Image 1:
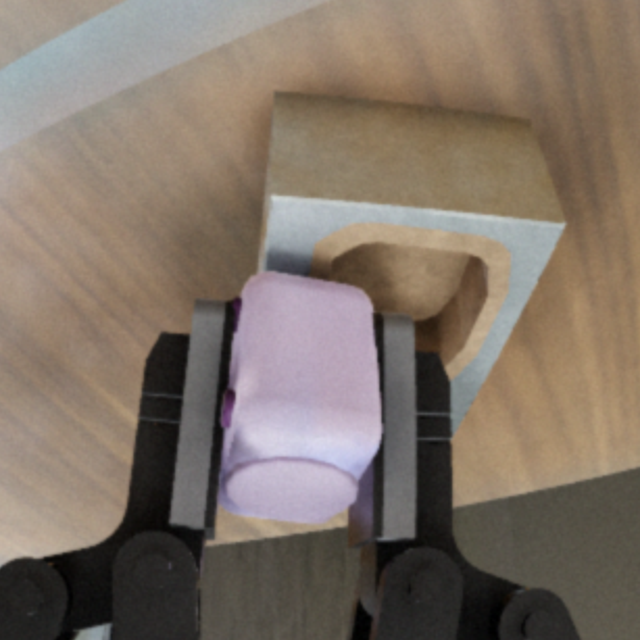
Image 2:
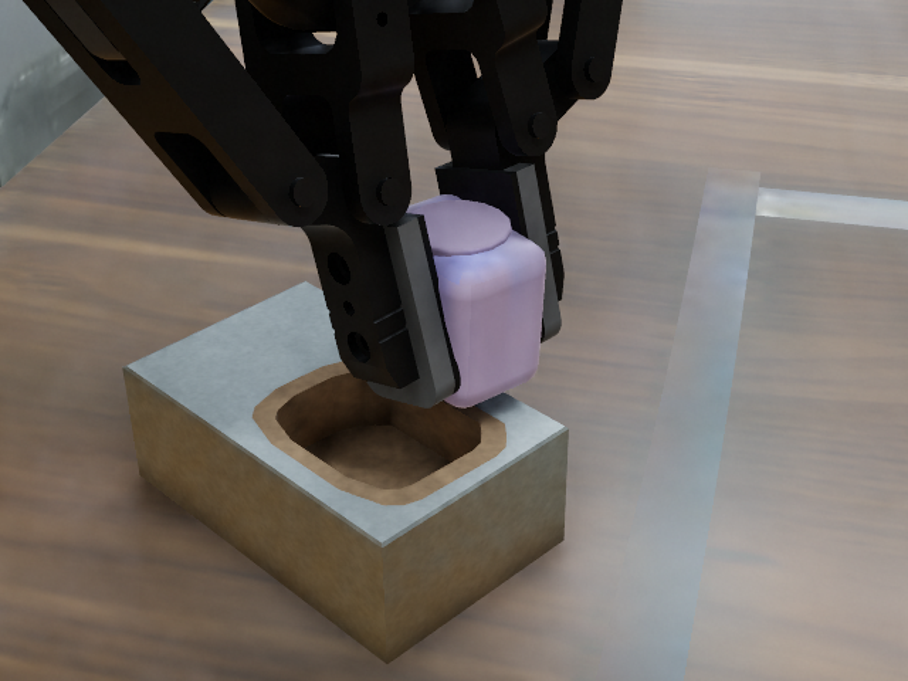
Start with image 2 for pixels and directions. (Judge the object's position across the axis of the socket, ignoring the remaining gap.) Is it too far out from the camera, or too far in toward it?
Too far out from the camera, 12.6 mm.
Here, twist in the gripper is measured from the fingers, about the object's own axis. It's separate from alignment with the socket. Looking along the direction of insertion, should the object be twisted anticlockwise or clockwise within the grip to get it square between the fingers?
anticlockwise
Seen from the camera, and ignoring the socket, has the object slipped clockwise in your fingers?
Yes
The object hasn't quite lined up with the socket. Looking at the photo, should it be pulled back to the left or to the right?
It should be pulled back to the left.
